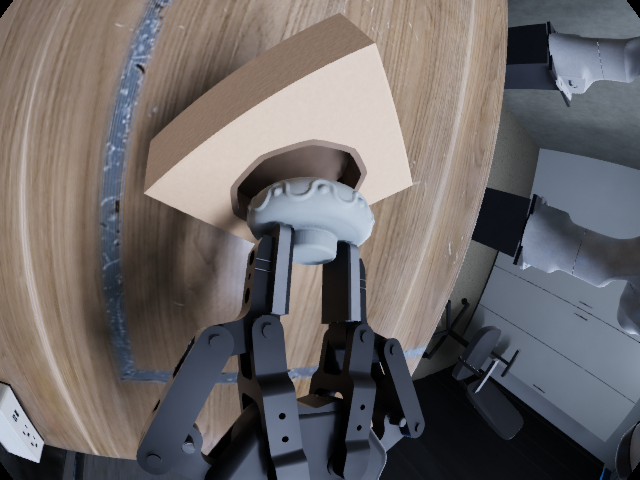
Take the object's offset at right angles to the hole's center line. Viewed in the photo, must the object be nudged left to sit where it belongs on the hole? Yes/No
Yes

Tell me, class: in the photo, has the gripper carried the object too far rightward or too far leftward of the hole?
It has carried it too far rightward.

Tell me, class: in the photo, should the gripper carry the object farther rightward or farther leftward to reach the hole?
It should carry it farther leftward.

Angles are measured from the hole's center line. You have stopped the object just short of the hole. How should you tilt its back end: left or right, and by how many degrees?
Right, 17.7°
